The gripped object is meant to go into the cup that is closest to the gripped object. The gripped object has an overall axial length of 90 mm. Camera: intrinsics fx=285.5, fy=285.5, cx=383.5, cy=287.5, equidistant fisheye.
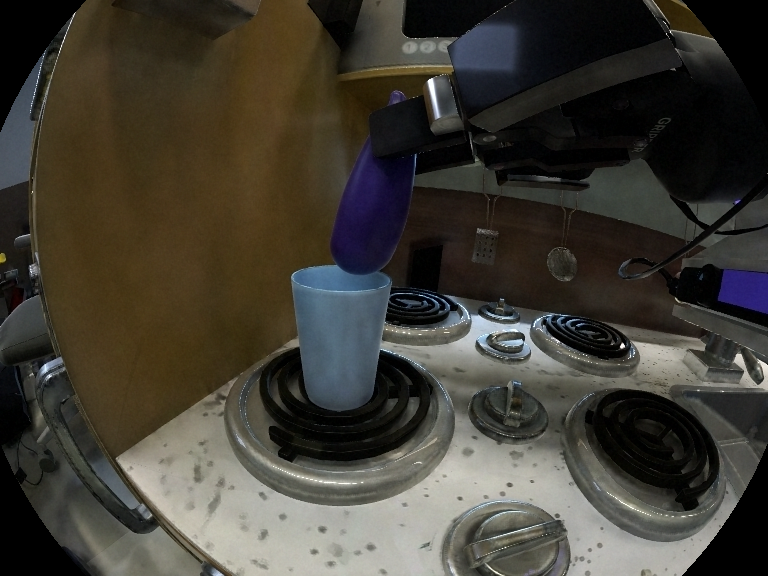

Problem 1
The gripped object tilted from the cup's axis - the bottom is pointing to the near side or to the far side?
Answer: Far side
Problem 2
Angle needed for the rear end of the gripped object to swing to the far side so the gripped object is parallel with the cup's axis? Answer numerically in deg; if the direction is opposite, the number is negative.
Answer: 4
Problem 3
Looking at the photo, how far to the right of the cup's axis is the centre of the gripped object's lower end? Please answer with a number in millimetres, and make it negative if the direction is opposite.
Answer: 5.5
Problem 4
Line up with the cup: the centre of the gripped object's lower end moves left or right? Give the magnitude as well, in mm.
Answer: 5.5 mm left
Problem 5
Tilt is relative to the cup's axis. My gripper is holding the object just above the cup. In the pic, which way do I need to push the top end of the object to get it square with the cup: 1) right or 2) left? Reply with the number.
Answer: 2
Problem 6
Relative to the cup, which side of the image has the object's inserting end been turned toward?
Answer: Left
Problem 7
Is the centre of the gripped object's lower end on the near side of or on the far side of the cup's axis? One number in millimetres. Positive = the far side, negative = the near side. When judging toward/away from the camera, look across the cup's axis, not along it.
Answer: -1.8
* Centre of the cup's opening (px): [341, 276]
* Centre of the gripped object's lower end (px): [353, 273]
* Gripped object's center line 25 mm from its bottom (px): [367, 222]
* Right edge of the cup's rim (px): [390, 278]
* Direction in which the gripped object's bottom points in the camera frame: [-0.28, 0.91, 0.31]
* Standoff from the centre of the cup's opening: 2.0 mm
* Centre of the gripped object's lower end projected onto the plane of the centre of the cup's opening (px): [353, 277]
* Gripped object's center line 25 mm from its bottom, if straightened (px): [356, 220]
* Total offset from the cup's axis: 5.8 mm
